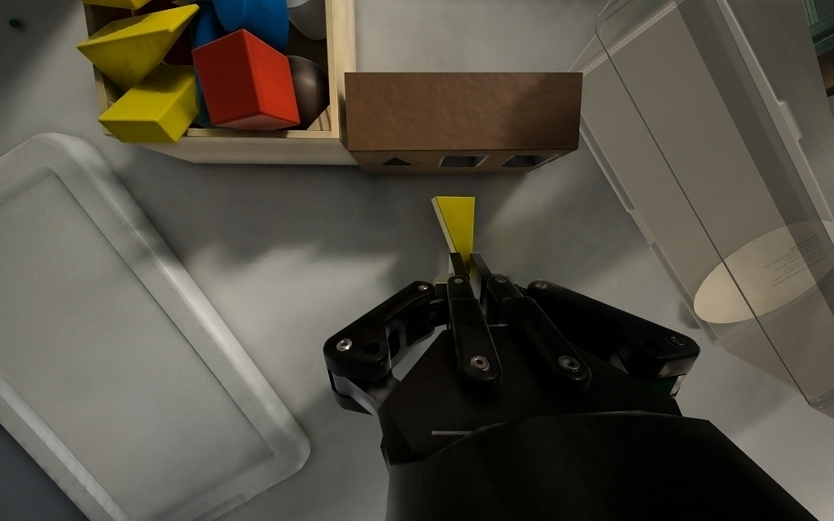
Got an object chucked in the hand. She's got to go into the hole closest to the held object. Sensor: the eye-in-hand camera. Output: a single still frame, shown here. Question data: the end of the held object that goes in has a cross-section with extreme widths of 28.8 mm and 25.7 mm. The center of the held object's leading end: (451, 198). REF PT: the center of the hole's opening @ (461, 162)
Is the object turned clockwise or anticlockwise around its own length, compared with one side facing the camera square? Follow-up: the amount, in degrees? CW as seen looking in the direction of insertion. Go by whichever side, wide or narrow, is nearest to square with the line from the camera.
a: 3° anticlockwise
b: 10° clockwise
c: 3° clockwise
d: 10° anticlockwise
b
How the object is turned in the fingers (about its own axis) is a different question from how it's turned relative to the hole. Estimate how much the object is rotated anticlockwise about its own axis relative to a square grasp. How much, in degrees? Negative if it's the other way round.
-3
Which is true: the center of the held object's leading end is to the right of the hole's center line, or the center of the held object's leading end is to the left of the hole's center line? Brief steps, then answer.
Leading end at (451, 198), hole at (461, 162)
Gap along the axis ≈ 24.9 mm
Pushed straight in, it lands at (451, 160)
Its miss has a component of 10.0 px to the left
Scale that way ≈ 1.48 px/mm
Offset = 10.0 / 1.48 = 6.8 mm
So: left
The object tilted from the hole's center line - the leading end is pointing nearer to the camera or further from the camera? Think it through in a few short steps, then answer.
If it were straight, the object would be seen about 84° from end-on
It's seen about 86° from end-on
Its back end leans 86 - 84 = 2° further from the camera, so its leading end points nearer to the camera
So: nearer
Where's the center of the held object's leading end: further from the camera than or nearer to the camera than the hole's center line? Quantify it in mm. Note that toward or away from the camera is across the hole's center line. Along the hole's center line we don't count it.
Unclear from this view: probably between 8.0 mm nearer and 4.0 mm further. I'd look again from closer, or from another side.
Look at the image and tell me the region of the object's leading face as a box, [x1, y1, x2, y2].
[431, 196, 474, 199]
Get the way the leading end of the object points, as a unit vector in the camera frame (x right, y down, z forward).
[0.01, -0.98, -0.18]
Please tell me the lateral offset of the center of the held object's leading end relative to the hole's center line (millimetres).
8.8
